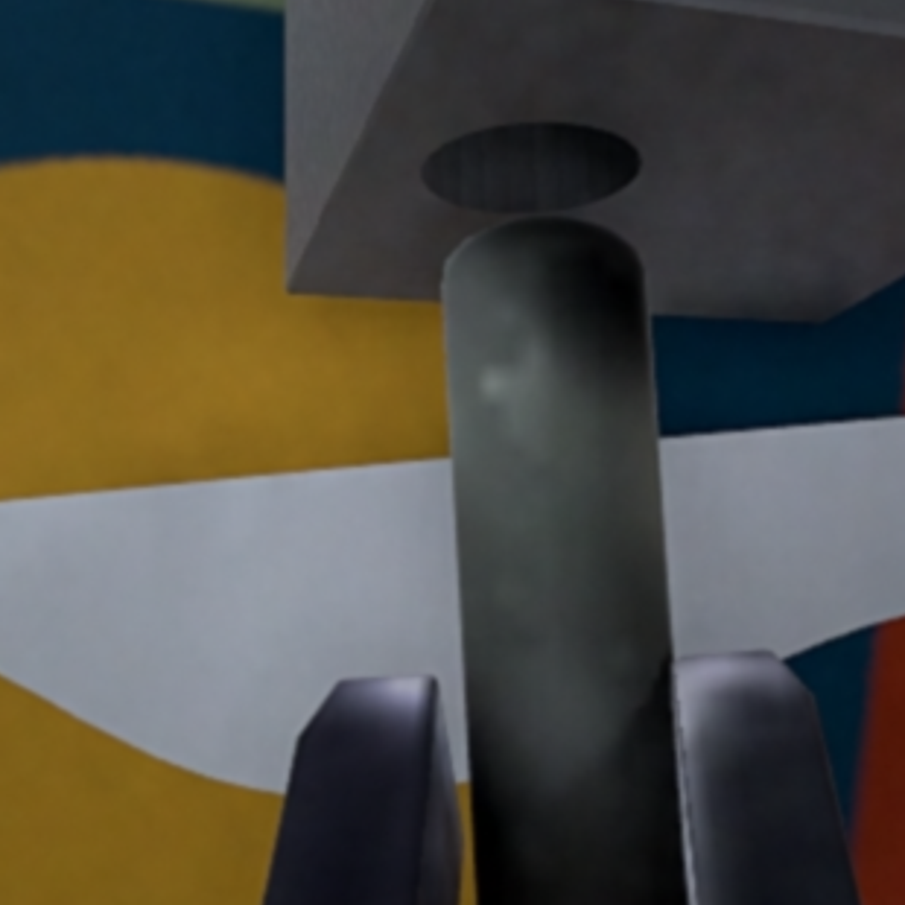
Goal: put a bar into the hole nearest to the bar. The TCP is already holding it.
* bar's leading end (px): [539, 218]
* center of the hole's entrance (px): [531, 171]
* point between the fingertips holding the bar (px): [573, 756]
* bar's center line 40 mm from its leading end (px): [573, 759]
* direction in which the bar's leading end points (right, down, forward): [-0.07, -0.99, 0.11]
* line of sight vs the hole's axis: 67°
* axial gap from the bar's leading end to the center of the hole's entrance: 3.1 mm
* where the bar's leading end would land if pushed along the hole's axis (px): [537, 180]
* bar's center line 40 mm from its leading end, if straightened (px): [570, 771]
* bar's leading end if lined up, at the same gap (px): [533, 209]

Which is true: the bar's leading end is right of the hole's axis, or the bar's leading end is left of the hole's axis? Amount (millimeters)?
right, 0.4 mm

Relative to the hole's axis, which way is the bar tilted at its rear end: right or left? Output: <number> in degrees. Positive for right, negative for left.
0

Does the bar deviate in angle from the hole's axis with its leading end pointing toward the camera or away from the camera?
toward

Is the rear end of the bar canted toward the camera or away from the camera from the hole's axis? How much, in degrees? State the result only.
away, 11°

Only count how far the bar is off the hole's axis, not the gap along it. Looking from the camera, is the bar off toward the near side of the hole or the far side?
Far side
